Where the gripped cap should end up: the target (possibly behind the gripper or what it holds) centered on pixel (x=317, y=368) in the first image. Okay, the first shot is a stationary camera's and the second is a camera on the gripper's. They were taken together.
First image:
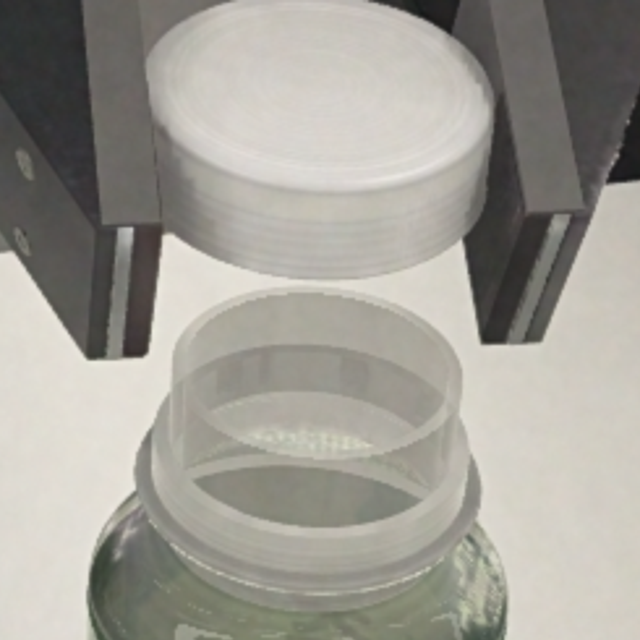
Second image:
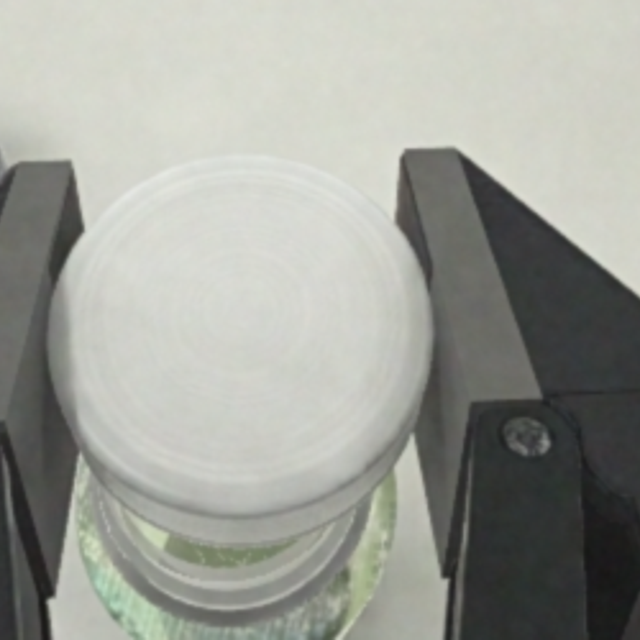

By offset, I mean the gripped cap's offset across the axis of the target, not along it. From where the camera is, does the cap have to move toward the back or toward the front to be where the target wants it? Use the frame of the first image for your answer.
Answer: back
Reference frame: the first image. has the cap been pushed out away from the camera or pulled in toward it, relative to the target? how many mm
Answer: pulled in toward the camera, 2.7 mm
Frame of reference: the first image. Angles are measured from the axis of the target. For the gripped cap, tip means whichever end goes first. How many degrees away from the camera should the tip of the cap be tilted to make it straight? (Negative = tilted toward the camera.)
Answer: -3.3°
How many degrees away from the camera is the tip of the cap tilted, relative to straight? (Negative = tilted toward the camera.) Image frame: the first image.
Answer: 3.3°
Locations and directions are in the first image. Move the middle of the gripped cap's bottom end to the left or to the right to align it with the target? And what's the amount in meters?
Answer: 0.0027 m right
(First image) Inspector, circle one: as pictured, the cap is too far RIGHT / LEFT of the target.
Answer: Left
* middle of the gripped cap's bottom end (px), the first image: (310, 173)
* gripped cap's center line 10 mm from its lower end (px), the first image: (316, 97)
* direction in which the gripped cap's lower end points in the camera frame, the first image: [-0.05, 0.74, 0.67]
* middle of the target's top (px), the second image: (227, 438)
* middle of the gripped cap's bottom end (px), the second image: (244, 354)
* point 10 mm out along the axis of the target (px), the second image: (223, 419)
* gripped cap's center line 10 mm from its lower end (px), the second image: (241, 317)
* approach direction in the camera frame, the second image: [0.00, 0.54, 0.84]
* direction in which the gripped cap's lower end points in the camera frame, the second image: [-0.01, 0.58, 0.81]
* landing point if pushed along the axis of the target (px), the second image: (250, 422)
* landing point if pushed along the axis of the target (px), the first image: (293, 379)
